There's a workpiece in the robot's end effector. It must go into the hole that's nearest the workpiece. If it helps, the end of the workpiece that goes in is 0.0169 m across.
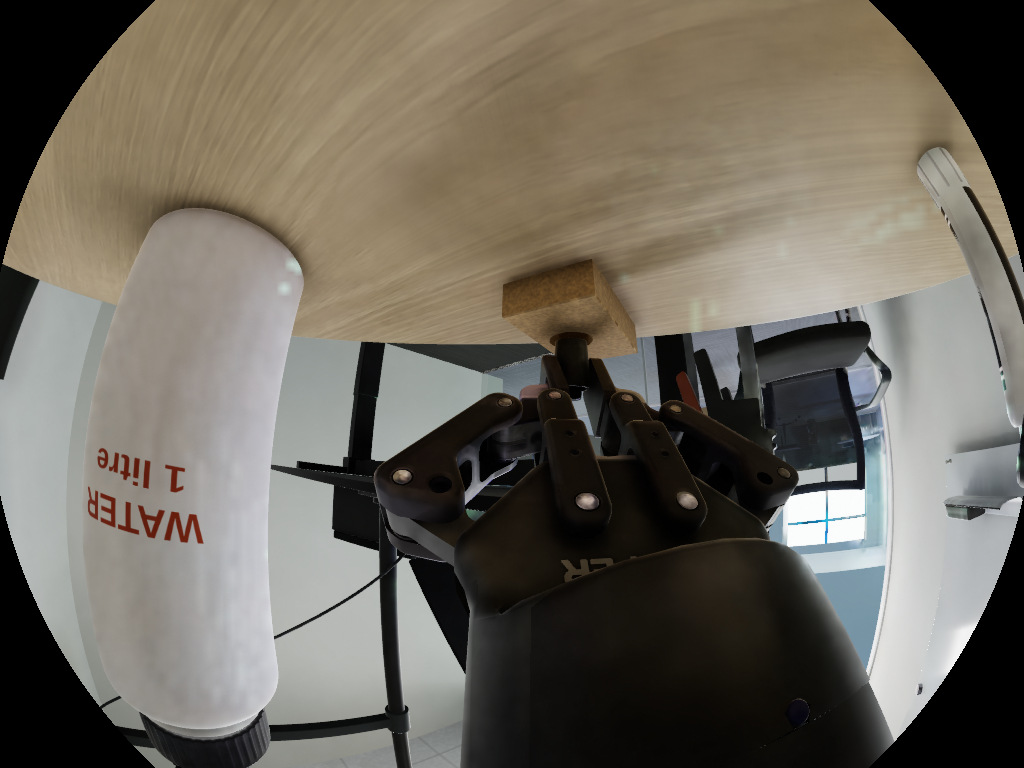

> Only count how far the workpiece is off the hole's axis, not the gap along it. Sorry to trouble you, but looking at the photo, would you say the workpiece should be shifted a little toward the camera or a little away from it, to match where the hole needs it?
away

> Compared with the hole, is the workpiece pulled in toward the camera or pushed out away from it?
Pulled in

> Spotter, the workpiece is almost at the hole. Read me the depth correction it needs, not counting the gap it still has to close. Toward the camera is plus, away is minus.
-10.3 mm

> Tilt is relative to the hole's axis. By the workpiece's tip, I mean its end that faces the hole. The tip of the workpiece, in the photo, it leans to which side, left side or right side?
right

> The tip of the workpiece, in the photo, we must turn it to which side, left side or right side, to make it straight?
left

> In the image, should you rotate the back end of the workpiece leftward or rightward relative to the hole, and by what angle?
Rightward, 2°

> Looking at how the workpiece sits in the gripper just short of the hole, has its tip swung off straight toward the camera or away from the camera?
Its tip has swung 5° toward the camera.

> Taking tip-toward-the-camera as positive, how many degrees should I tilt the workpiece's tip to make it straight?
-5 degrees
